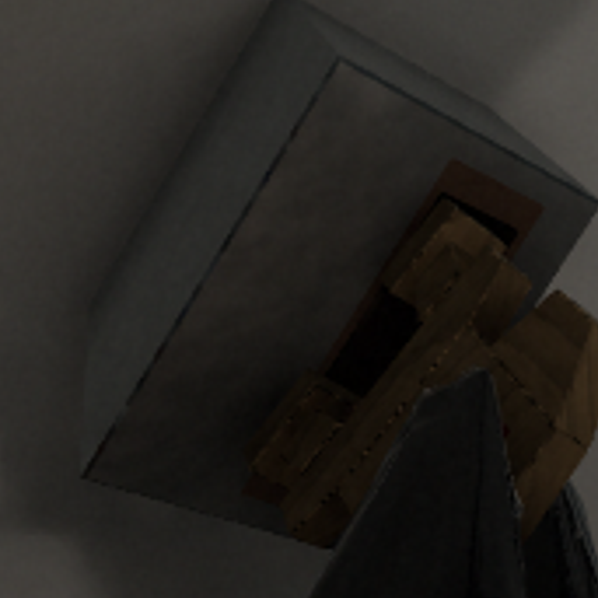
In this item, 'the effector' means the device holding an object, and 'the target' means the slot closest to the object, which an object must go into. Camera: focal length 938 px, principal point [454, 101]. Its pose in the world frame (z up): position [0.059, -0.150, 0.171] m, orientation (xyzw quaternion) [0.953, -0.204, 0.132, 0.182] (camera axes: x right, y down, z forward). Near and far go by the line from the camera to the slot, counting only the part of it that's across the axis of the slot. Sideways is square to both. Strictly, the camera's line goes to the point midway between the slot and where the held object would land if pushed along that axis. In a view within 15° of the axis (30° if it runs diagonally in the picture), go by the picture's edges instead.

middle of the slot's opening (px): [394, 349]
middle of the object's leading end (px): [370, 339]
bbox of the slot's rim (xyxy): [265, 190, 519, 495]
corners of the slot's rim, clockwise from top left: [441, 190], [519, 231], [349, 495], [265, 469]
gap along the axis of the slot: 3.4 mm
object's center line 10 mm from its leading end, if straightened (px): [388, 377]
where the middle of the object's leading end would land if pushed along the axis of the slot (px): [365, 326]

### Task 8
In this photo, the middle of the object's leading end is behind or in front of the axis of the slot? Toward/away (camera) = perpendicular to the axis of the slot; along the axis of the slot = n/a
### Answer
in front

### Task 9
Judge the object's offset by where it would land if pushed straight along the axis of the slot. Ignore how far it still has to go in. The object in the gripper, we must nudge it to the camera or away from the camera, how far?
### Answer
Away from the camera, 6.0 mm.

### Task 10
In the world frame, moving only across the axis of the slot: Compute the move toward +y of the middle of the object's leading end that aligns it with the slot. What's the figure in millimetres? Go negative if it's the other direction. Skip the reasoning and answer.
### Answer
-6.0

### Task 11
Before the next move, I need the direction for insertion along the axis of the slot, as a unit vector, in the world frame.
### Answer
[0.00, 0.00, -1.00]

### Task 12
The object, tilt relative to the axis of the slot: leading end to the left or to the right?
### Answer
left

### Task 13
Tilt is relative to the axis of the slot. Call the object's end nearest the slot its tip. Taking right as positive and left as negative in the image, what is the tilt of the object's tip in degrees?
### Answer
-4°

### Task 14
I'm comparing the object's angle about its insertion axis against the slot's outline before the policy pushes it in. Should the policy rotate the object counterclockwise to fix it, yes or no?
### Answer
Yes.

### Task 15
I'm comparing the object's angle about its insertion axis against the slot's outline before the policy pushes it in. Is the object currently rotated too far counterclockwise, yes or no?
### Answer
No.

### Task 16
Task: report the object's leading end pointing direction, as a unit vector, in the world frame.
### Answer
[-0.07, 0.00, -1.00]

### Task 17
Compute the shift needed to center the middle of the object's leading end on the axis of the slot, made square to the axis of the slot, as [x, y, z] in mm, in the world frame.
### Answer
[2.4, -6.0, 0.0]

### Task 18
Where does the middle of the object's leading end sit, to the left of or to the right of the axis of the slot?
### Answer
left

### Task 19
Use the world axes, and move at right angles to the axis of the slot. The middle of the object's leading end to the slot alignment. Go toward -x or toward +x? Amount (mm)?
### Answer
+x, 2.4 mm
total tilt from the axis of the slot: 4 degrees
